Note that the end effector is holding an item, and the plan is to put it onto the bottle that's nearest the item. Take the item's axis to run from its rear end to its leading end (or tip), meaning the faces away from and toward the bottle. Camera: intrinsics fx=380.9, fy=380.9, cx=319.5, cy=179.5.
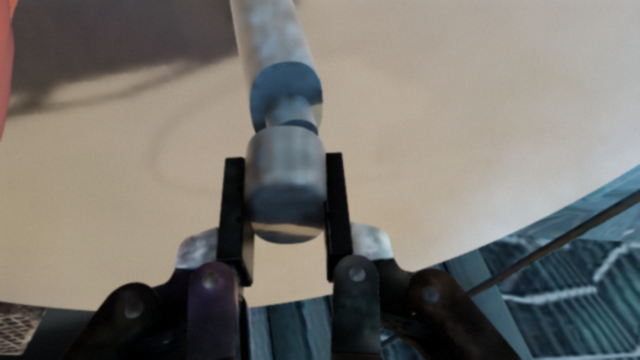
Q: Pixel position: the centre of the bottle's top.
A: [294, 138]
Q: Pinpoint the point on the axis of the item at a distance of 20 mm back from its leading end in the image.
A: [287, 217]
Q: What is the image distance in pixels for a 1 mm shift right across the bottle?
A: 2.8
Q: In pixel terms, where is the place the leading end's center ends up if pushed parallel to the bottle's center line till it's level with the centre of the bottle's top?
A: [282, 148]
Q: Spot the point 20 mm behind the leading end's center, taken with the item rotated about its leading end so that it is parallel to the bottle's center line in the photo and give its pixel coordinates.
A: [298, 213]
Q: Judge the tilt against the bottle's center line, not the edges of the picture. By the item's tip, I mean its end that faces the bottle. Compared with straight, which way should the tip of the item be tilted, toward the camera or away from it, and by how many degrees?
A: Away from the camera, 4.0°
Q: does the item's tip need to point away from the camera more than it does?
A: yes
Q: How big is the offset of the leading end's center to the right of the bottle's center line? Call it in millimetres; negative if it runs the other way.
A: -5.0
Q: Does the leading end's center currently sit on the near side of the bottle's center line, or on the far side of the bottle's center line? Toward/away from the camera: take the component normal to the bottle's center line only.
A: Far side
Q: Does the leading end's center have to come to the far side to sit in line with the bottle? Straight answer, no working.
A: No
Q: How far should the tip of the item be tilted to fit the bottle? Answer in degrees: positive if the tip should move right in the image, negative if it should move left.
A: -10.8°
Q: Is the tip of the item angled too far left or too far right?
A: Too far right
